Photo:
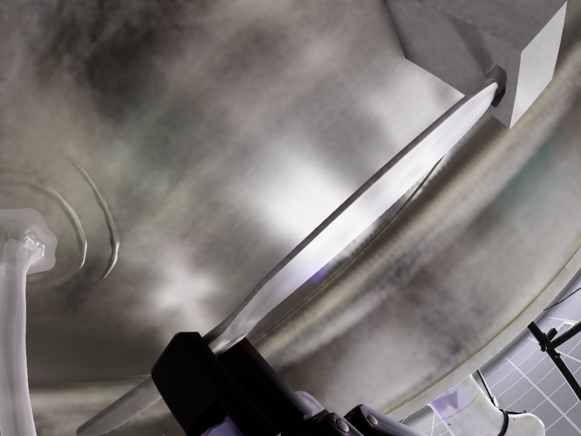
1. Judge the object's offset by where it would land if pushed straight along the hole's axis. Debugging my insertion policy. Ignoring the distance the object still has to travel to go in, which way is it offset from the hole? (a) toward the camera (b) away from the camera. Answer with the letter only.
a
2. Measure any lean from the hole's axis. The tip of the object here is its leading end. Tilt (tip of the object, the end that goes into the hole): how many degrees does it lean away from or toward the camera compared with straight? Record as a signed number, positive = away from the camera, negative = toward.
5°
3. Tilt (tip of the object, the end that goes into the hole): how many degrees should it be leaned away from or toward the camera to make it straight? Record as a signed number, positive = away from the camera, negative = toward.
-5°
